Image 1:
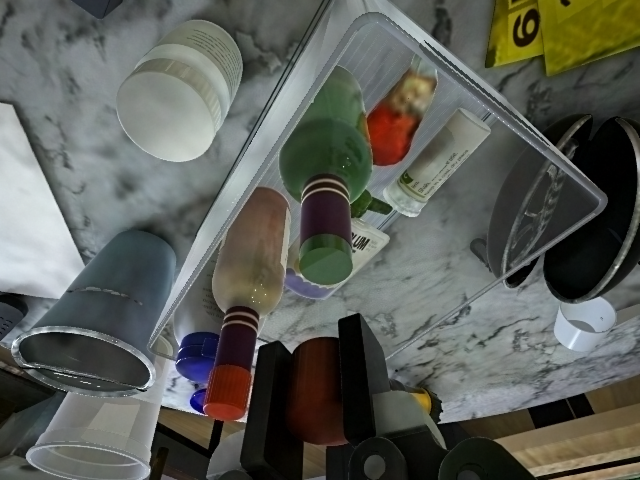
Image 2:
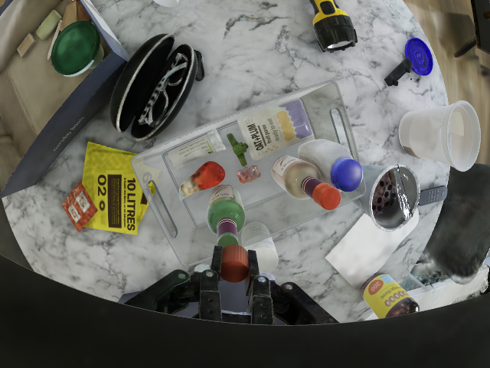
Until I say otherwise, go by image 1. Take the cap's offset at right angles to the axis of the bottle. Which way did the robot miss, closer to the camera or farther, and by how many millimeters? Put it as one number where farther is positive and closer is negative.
+7.9 mm
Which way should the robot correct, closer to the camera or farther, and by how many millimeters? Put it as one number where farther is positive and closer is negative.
-7.9 mm
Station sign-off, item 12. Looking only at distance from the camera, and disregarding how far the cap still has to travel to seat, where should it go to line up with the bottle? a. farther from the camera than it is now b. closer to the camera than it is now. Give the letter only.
b
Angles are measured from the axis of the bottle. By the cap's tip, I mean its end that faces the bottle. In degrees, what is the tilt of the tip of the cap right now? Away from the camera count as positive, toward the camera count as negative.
+8°
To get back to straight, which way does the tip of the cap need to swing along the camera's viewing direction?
Toward the camera
